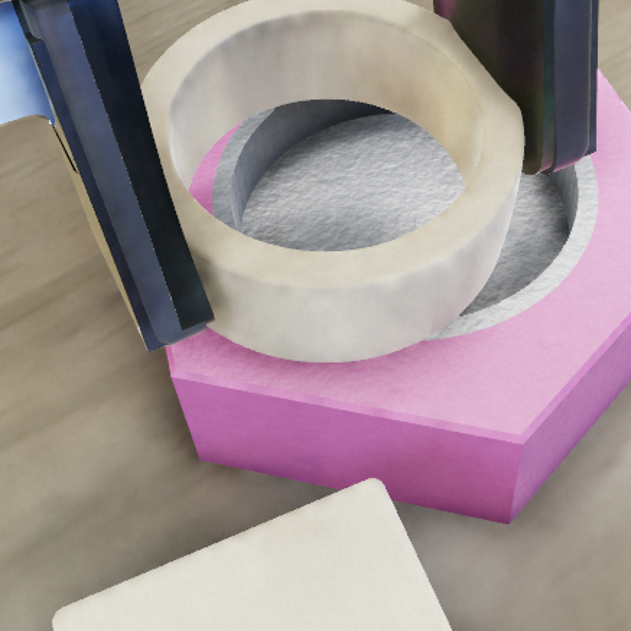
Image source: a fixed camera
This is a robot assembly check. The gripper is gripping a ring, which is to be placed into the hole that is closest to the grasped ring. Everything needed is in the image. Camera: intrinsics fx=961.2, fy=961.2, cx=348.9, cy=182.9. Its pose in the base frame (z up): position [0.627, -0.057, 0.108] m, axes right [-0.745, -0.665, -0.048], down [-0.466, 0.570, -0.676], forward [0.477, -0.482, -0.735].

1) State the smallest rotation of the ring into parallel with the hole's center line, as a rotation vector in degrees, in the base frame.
[1, 6, 0]
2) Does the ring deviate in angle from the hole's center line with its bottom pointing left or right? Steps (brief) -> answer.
Bottom at (327, 204)
10 mm back along its center line: (326, 148)
If it were straight, that would be at (321, 143)
The difference has a component of 5.3 px right
At about 9.32 px/mm, that's 5.3 / 9.32 = 0.6 mm
Its top leans asin(0.6 / 10) = 3° that way, so its bottom points left
So: Left
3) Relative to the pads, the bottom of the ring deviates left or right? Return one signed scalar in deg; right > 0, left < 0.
0
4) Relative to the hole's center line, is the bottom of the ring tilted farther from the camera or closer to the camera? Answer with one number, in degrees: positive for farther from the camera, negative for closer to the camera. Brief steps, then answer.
If it were straight, the ring would be seen about 42° from end-on
It's seen about 36° from end-on
Its top leans 42 - 36 = 6° closer to the camera, so its bottom points farther from the camera
So: 6
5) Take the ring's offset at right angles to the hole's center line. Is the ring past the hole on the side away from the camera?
No
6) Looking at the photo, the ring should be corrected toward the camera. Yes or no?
No
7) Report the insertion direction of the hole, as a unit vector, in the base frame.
[0.00, 0.00, -1.00]
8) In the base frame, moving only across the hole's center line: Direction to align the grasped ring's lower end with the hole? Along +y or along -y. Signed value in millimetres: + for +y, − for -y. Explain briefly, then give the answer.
Move right ≈ 9.2 mm, along [-0.73, -0.68, 0.00]
Move farther from the camera ≈ 8.5 mm, along [0.68, -0.73, 0.00]
y: 9.2 × -0.68 + 8.5 × -0.73 = -12.5 mm
So: -12.5
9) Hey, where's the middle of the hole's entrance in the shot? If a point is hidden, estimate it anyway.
(402, 179)
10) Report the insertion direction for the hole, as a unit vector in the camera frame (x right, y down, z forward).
[0.05, 0.68, 0.73]
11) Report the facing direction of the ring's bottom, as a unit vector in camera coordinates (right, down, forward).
[-0.01, 0.61, 0.79]
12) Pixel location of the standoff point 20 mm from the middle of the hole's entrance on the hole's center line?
(401, 55)
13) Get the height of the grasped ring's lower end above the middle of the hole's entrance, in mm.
5.6 mm
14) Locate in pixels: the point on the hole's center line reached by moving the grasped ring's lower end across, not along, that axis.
(402, 147)
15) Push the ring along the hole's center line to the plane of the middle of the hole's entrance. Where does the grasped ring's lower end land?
(330, 235)
